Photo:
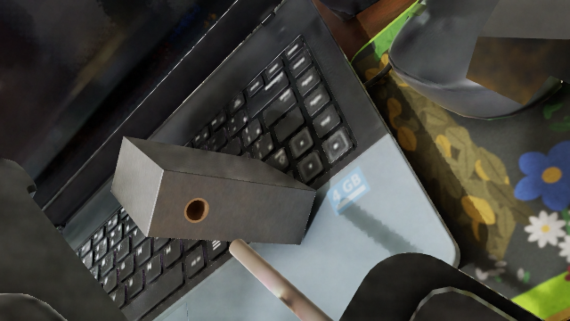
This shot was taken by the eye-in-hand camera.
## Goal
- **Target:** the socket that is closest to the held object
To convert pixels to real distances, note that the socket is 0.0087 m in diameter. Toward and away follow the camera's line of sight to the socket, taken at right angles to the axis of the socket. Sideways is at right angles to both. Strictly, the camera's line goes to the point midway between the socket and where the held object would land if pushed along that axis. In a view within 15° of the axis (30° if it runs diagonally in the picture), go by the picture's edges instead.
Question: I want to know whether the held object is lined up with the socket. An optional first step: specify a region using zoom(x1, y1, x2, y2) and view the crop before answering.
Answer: zoom(130, 140, 270, 280)
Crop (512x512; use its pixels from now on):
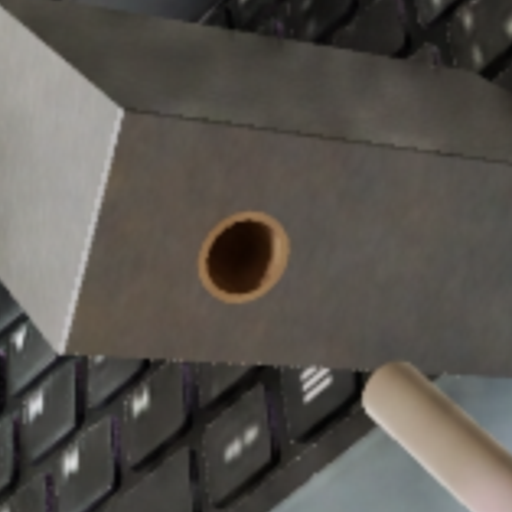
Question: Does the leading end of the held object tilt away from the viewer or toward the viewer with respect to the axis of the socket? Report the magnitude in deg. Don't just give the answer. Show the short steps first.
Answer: If it were straight, the held object would be seen about 37° from end-on
It's seen about 45° from end-on
Its back end leans 45 - 37 = 8° away from the viewer, so its leading end points toward the viewer
=> 8° toward
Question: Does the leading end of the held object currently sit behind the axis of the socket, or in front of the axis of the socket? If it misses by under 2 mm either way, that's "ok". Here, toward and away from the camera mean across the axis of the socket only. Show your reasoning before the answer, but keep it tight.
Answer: Leading end at (385, 384), socket at (244, 257)
Gap along the axis ≈ 22.8 mm
Pushed straight in, it lands at (293, 302)
Its miss has a component of 66.4 px away from the viewer
Scale that way ≈ 7.6 px/mm
Offset = 66.4 / 7.6 = 8.7 mm
=> Behind
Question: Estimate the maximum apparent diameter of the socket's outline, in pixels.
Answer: 81
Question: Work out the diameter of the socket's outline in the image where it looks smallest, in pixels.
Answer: 67
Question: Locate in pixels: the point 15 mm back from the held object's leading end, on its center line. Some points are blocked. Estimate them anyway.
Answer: (466, 459)
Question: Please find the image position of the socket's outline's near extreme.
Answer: (218, 234)
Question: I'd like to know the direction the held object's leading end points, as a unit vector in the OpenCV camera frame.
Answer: [-0.59, -0.35, 0.72]
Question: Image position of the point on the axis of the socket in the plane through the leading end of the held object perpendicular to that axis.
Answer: (333, 337)
